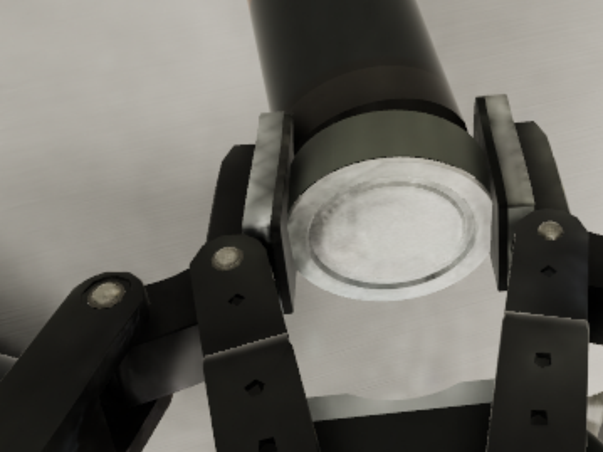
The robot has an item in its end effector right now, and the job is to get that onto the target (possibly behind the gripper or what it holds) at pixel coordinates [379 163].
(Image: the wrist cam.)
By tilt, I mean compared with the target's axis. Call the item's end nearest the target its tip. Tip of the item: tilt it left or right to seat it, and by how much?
Left by 9°

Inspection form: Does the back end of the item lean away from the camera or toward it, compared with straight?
The back end leans 9° toward the camera.

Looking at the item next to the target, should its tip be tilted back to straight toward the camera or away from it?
Its tip should be tilted back toward the camera.

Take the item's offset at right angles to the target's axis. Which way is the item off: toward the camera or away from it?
Toward the camera, 6.3 mm.
